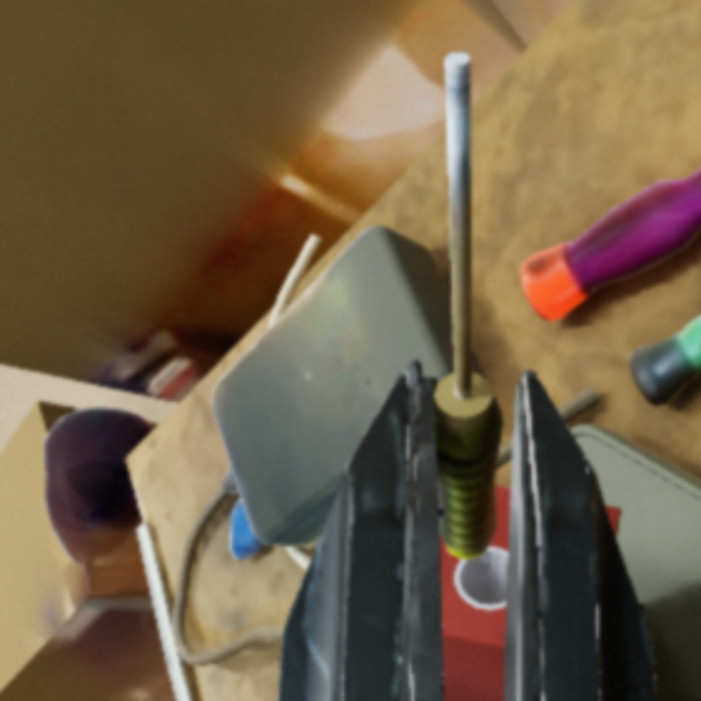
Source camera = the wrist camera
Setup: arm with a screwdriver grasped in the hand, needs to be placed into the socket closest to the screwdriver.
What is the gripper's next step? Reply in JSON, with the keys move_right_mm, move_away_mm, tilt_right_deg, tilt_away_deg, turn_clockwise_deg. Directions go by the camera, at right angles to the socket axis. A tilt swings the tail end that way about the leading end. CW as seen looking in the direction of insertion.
{"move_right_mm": 4.4, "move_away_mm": 1.1, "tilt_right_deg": 1, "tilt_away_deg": 0, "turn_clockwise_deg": 0}
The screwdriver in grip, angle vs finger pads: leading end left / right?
right
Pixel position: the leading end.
(467, 539)
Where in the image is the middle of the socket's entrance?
(489, 577)
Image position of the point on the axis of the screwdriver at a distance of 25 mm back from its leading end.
(465, 458)
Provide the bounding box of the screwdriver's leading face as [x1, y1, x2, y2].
[443, 519, 491, 560]
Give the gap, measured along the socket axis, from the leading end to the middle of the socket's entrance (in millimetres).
16 mm
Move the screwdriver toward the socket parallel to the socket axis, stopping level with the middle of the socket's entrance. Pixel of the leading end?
(467, 581)
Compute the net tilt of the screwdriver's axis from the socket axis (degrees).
1°
